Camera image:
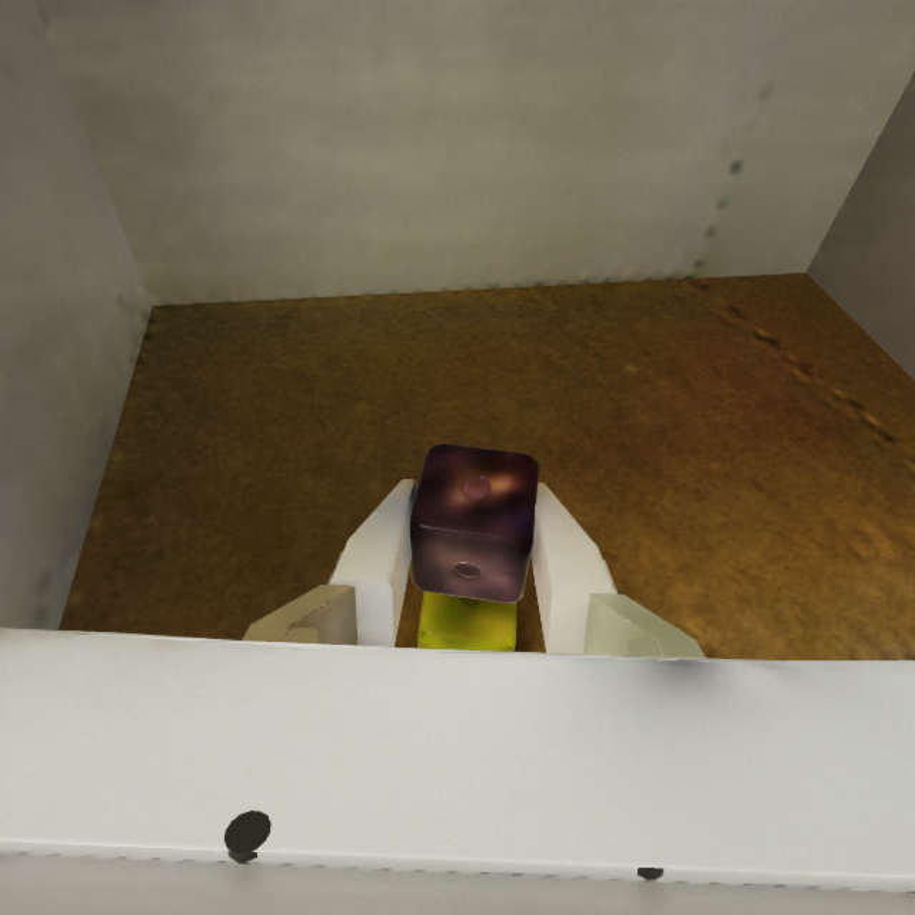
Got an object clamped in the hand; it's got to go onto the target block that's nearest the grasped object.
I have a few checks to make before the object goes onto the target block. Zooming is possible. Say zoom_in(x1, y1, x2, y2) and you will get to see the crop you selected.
zoom_in(340, 430, 610, 700)
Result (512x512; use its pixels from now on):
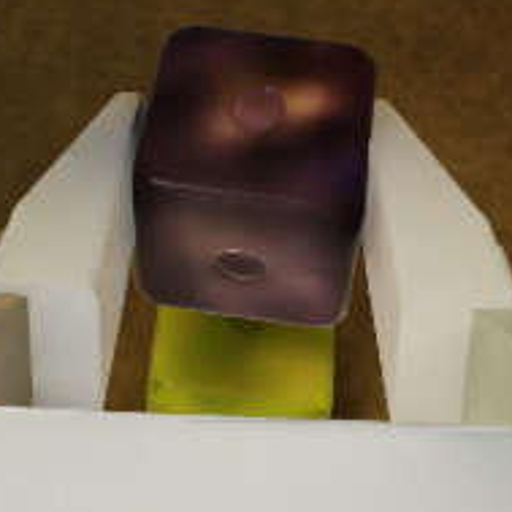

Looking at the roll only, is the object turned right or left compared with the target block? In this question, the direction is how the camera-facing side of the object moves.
left

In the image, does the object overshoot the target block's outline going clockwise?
Yes.

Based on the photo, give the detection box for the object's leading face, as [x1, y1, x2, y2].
[136, 146, 355, 336]

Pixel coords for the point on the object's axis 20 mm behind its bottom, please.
(255, 168)

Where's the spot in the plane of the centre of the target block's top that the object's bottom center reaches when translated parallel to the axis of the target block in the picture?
(243, 312)

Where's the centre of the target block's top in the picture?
(245, 313)

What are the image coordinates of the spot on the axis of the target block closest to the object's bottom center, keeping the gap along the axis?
(252, 235)

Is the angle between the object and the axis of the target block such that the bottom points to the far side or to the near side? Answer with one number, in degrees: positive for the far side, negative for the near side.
0

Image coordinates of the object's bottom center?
(251, 234)

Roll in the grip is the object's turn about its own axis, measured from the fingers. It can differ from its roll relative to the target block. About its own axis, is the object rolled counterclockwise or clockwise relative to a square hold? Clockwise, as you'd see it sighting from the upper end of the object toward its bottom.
clockwise

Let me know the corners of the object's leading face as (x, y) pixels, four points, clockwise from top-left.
(173, 146), (355, 170), (340, 336), (136, 306)
